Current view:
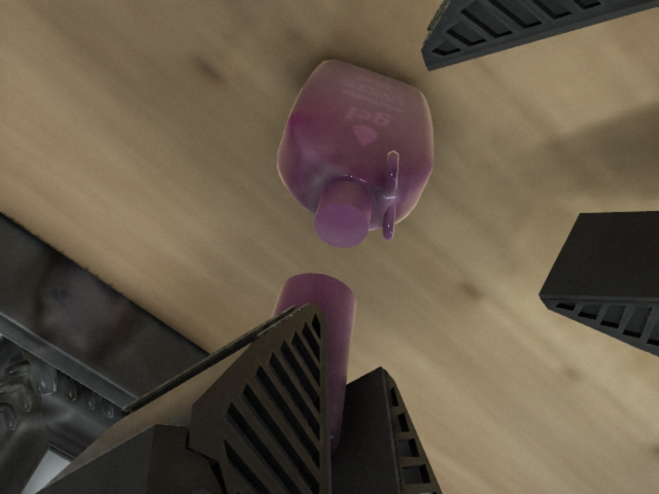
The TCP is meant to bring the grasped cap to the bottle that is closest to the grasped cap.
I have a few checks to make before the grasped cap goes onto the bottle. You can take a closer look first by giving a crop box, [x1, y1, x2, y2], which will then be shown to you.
[200, 130, 410, 340]
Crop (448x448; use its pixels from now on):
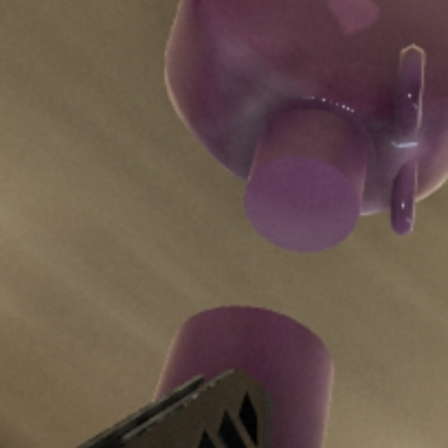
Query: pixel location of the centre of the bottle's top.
[301, 205]
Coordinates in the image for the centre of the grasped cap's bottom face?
[253, 356]
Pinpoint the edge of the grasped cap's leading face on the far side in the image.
[243, 405]
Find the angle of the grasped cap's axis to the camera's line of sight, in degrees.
51
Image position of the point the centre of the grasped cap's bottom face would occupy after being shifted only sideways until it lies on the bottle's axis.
[280, 309]
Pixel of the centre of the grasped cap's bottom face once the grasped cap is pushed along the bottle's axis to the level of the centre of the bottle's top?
[276, 251]
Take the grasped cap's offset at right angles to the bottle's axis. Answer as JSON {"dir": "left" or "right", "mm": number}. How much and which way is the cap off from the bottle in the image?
{"dir": "left", "mm": 1.5}
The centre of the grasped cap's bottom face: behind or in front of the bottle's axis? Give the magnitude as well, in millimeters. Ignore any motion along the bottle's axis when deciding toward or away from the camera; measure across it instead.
6.3 mm behind
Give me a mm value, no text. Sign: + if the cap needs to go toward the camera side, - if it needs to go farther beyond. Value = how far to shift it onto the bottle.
6.3
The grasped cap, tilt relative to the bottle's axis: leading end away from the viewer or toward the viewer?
toward
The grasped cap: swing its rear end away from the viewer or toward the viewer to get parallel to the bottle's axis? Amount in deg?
9 deg toward
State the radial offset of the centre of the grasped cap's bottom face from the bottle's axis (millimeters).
6.4
